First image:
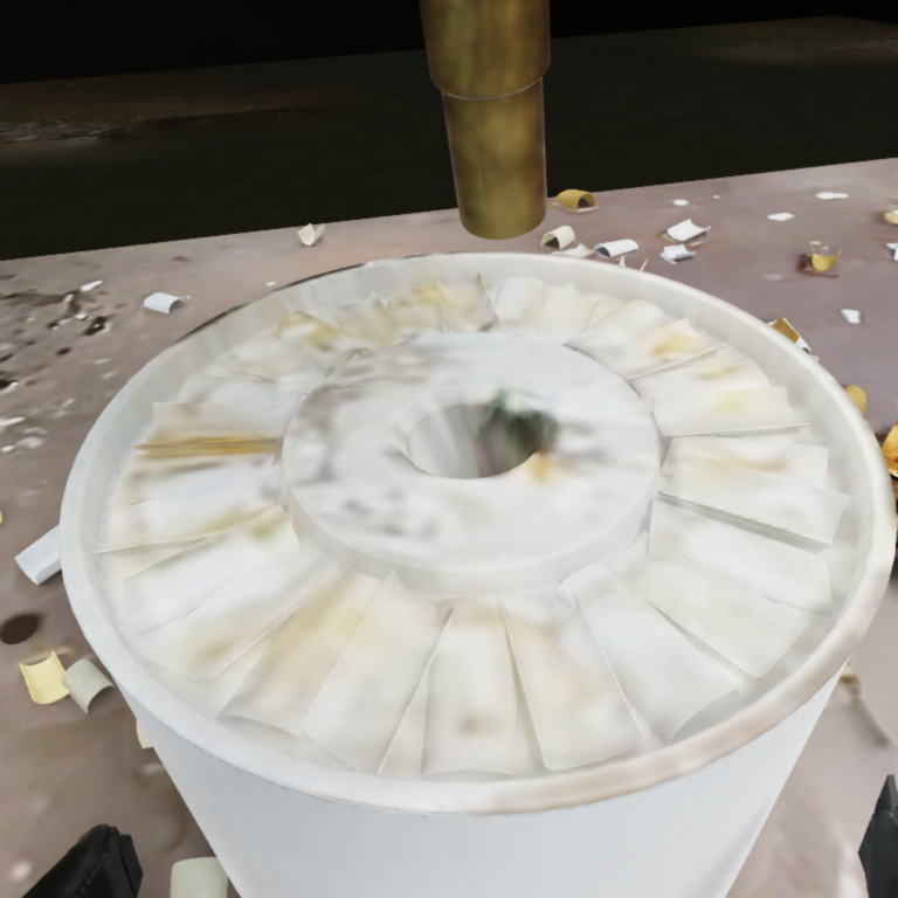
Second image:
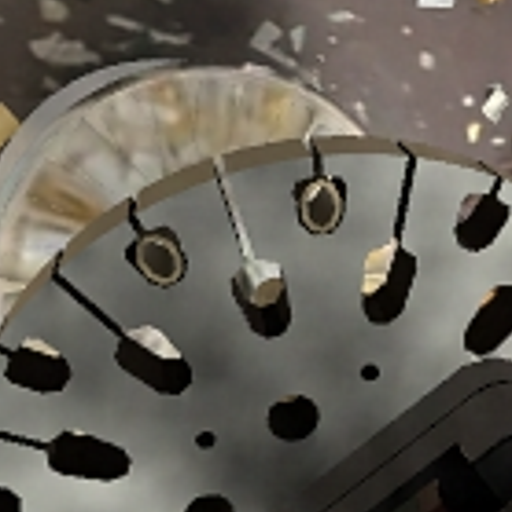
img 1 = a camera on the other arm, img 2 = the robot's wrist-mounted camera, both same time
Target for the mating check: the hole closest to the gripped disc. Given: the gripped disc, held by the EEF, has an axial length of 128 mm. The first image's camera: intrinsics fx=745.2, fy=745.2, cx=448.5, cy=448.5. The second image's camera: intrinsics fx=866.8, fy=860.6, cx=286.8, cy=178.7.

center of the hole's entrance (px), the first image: (468, 428)
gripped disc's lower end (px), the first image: (503, 213)
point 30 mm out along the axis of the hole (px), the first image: (462, 268)
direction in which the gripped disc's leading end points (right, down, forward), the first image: [0.13, 0.61, 0.78]
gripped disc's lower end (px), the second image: (276, 299)
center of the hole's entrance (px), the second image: (211, 282)
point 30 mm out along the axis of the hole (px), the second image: (237, 310)
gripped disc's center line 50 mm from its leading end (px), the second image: (304, 397)
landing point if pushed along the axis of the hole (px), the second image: (241, 269)
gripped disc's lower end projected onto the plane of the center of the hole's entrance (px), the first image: (502, 400)
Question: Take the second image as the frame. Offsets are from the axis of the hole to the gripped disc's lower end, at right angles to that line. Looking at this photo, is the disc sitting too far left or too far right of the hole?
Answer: It's sitting too far right.
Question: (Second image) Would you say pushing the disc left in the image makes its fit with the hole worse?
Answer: No
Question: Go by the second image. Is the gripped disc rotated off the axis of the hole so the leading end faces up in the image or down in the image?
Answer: up
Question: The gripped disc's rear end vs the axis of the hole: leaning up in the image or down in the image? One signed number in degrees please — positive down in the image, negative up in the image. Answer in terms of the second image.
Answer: 7.9
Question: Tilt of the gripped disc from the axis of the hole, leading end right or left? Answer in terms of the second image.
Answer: right
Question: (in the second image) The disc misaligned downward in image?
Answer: No
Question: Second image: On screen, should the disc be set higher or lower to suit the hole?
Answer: lower
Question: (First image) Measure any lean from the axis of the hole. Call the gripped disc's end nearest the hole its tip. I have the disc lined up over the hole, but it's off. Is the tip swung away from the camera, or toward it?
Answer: Away from the camera.
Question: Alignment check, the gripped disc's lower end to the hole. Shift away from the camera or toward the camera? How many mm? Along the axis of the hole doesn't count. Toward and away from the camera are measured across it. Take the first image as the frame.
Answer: toward, 7.8 mm
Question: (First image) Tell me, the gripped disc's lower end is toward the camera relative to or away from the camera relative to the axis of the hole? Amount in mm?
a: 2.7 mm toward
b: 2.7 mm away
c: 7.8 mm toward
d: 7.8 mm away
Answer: d
